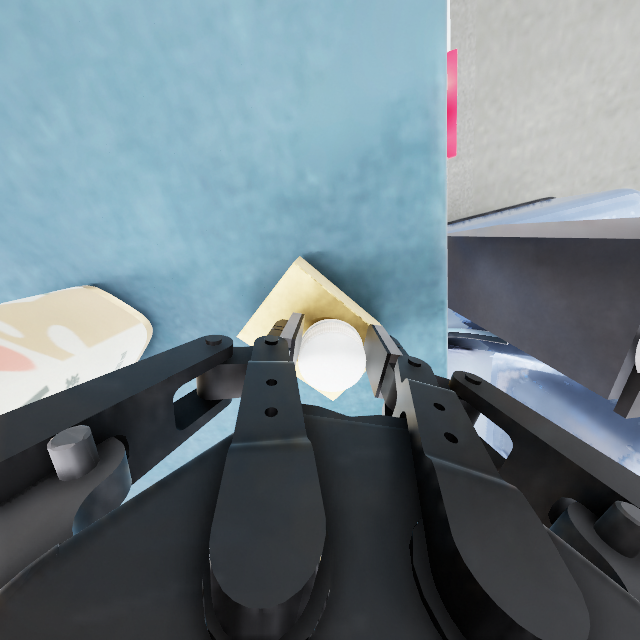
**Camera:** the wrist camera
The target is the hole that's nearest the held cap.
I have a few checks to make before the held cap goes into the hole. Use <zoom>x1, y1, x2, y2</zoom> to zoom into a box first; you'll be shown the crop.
<zoom>250, 280, 400, 430</zoom>
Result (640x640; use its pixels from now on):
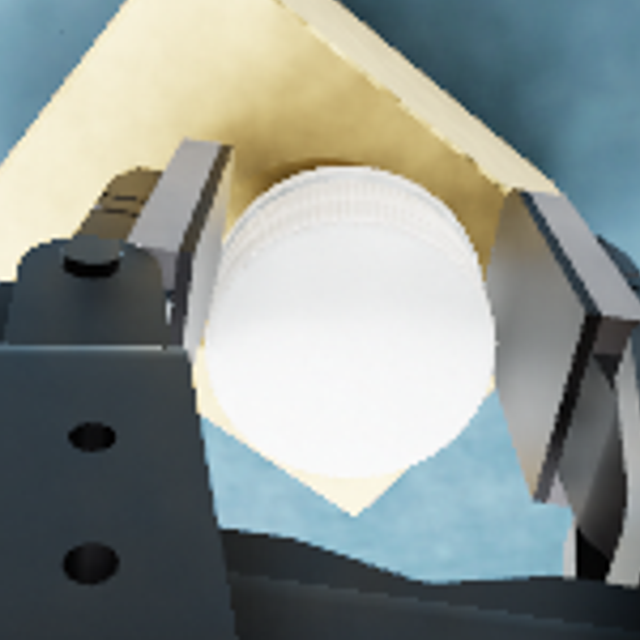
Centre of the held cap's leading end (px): (346, 292)
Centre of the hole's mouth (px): (322, 290)
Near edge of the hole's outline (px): (312, 158)
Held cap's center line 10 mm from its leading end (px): (348, 324)
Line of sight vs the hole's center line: 29°
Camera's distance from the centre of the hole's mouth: 13.5 cm
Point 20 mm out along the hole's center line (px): (326, 368)
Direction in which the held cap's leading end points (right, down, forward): [0.02, -0.29, 0.96]
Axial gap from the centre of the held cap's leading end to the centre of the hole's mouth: 3.4 mm
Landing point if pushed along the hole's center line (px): (345, 281)
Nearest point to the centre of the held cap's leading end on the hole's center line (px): (323, 301)
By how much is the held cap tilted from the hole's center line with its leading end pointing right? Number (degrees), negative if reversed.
+1
